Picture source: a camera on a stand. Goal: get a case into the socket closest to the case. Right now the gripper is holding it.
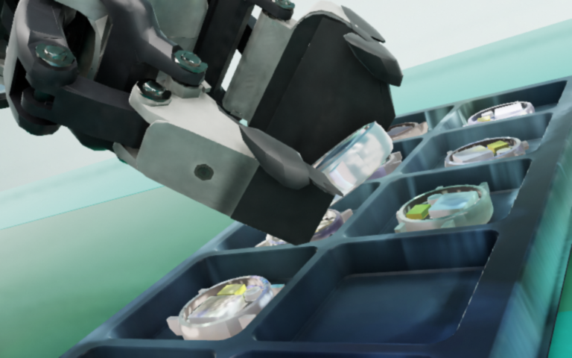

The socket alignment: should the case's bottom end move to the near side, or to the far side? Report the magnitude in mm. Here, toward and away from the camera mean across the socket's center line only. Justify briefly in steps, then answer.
Leading end at (347, 184), socket at (378, 282)
Gap along the axis ≈ 32.1 mm
Pushed straight in, it lands at (378, 278)
Its miss has a component of 3.9 px to the far side
Scale that way ≈ 1.41 px/mm
Offset = 3.9 / 1.41 = 2.8 mm
=> Near side, 2.8 mm

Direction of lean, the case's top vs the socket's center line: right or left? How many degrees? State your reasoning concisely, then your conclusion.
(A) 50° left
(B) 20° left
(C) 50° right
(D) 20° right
Leading end at (347, 184)
10 mm back along its center line: (326, 158)
If it were straight, that would be at (337, 153)
The difference has a component of 11.6 px left
At about 3.36 px/mm, that's 11.6 / 3.36 = 3.5 mm
Its top leans asin(3.5 / 10) = 20° that way, so its leading end points right
=> B

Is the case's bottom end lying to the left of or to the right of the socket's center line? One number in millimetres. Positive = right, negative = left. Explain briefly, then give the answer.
Leading end at (347, 184), socket at (378, 282)
Gap along the axis ≈ 32.1 mm
Pushed straight in, it lands at (378, 278)
Its miss has a component of 1.8 px right
Scale that way ≈ 3.22 px/mm
Offset = 1.8 / 3.22 = 0.6 mm
=> 0.6

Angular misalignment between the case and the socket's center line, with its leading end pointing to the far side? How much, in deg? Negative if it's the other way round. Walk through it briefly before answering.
If it were straight, the case would be seen about 74° from end-on
It's seen about 82° from end-on
Its top leans 82 - 74 = 8° to the far side, so its leading end points to the near side
=> -8

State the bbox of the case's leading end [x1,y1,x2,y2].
[301, 146, 395, 223]

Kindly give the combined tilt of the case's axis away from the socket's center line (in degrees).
21°
